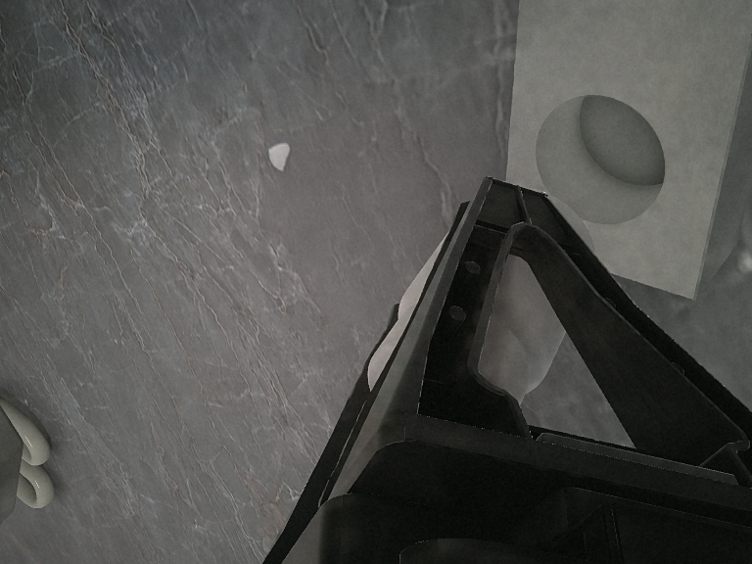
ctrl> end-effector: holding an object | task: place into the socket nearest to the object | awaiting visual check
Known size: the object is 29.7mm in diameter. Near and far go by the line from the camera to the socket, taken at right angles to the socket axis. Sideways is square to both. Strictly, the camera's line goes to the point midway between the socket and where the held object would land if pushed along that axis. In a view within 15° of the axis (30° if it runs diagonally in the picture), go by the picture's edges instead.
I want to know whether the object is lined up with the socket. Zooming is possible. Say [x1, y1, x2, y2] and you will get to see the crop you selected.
[380, 70, 750, 440]
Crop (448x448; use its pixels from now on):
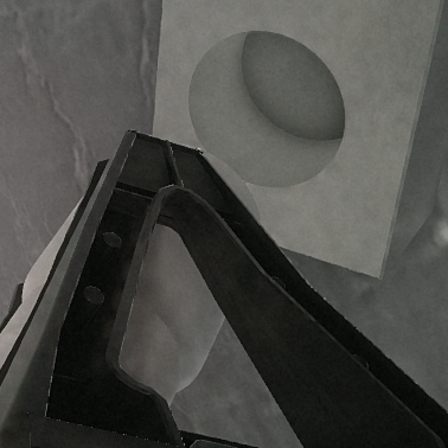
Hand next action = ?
Tilt the object's back end 11 degrees up in the image and 2 degrees away from the camera, pivoting on its leading end. Shift the object 3 mm up in the image and 4 mm toward the camera. Then guide it straight in.
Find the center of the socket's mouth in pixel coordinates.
[263, 111]
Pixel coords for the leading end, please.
[178, 210]
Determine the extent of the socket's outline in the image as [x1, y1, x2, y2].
[188, 31, 345, 187]
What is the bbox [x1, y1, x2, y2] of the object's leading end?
[100, 138, 260, 278]
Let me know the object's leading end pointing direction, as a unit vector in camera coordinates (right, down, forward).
[0.43, -0.56, 0.71]
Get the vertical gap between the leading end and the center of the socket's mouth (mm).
36
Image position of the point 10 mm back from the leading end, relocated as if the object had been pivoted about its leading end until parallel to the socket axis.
[150, 235]
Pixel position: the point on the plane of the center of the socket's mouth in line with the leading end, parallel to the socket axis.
[262, 135]
